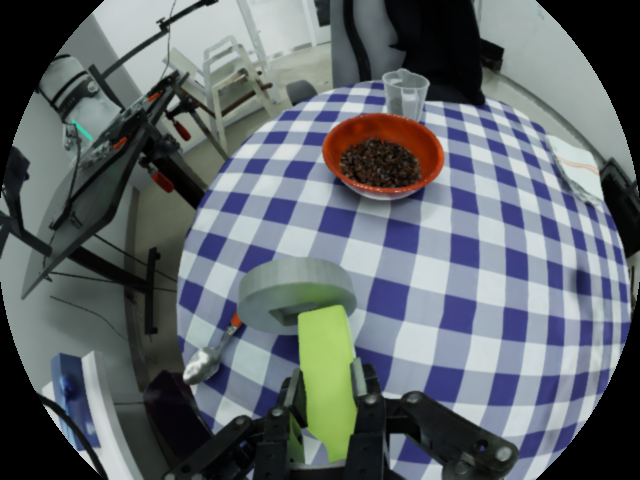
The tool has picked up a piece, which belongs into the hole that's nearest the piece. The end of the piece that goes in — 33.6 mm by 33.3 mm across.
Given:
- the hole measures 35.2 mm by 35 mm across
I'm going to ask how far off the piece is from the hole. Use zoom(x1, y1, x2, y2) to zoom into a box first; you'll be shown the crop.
zoom(190, 220, 430, 460)
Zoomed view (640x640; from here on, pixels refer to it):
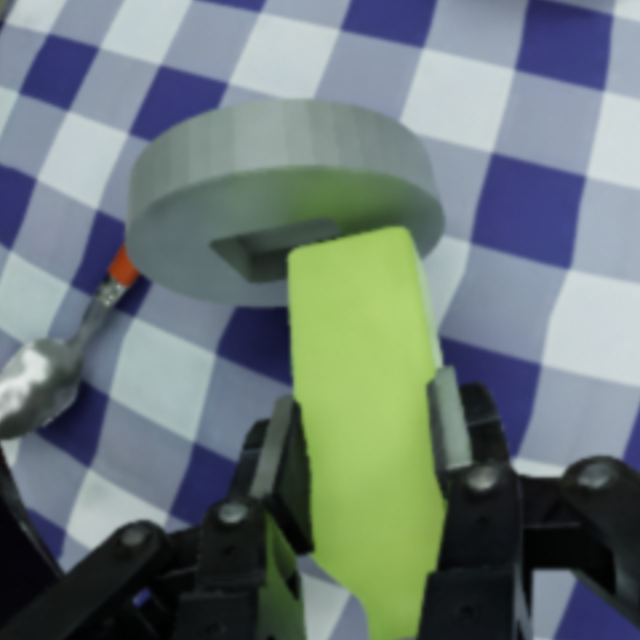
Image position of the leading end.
(359, 260)
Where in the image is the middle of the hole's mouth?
(287, 254)
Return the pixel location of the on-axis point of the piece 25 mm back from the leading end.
(369, 342)
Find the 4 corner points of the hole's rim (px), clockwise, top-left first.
(203, 241), (331, 214), (360, 263), (251, 285)
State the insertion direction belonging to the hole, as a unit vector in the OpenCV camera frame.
[-0.14, -0.72, 0.68]
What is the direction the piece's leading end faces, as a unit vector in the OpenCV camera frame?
[-0.09, -0.66, 0.75]
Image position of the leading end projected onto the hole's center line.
(288, 267)
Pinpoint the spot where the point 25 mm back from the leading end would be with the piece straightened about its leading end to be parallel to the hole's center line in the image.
(373, 343)
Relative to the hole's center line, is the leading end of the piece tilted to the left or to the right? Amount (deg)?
3 degrees right
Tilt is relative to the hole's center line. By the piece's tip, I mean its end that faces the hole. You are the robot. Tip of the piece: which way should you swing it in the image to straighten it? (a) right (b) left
b
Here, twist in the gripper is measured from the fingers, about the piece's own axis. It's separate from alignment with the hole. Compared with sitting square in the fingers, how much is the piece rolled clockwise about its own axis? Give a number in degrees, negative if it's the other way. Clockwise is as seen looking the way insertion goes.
-2
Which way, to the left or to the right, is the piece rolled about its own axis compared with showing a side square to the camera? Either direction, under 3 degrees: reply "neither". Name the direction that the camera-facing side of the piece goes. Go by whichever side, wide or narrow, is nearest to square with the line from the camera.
Left
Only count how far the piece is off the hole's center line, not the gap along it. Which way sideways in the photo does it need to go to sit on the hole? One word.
left
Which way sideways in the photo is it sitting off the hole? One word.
right
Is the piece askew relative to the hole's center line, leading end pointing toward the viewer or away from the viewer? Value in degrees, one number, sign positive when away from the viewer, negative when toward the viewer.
5
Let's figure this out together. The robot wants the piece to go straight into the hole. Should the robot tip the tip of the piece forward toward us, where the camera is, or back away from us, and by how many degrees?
Forward toward us, 5 degrees.
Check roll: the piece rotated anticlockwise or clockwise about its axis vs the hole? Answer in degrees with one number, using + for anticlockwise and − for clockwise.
1
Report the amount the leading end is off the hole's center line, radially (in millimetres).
20
